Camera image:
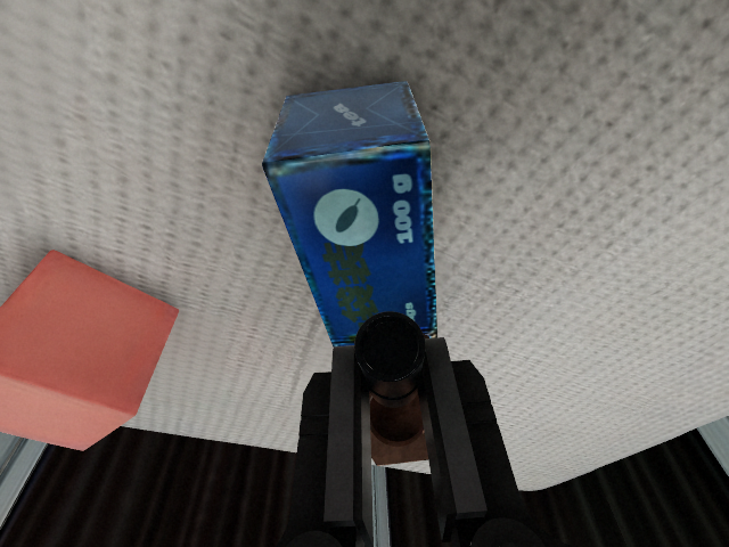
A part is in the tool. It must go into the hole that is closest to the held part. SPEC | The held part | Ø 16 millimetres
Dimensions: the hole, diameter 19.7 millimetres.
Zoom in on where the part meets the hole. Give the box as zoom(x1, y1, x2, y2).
zoom(270, 240, 520, 490)
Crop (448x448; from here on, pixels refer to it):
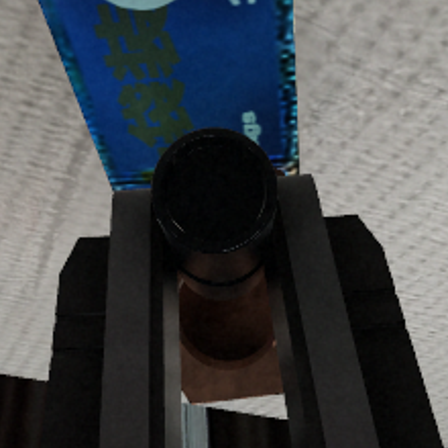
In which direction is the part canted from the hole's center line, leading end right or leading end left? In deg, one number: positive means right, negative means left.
0
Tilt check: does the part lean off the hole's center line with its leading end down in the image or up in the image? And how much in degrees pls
down, 9 degrees
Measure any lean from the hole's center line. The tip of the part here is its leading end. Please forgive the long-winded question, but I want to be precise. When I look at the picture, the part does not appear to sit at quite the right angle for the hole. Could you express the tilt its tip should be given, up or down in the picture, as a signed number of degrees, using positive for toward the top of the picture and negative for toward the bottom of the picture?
+9°
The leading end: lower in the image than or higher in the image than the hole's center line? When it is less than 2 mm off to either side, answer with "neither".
higher
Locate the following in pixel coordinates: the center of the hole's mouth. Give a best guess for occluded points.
(226, 311)
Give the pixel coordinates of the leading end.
(220, 250)
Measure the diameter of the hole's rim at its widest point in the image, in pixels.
115 px
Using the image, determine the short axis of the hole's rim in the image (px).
107 px
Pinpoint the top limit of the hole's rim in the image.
(225, 255)
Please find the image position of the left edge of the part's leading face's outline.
(173, 250)
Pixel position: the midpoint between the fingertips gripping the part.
(219, 263)
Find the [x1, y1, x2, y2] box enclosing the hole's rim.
[172, 255, 280, 370]
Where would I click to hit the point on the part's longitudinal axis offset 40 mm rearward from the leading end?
(215, 195)
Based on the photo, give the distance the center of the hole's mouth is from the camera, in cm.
13.3 cm
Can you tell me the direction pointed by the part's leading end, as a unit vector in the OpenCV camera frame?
[0.09, 0.41, 0.91]
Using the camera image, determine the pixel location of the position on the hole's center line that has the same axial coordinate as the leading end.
(225, 319)
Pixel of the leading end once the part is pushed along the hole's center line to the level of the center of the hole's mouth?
(222, 249)
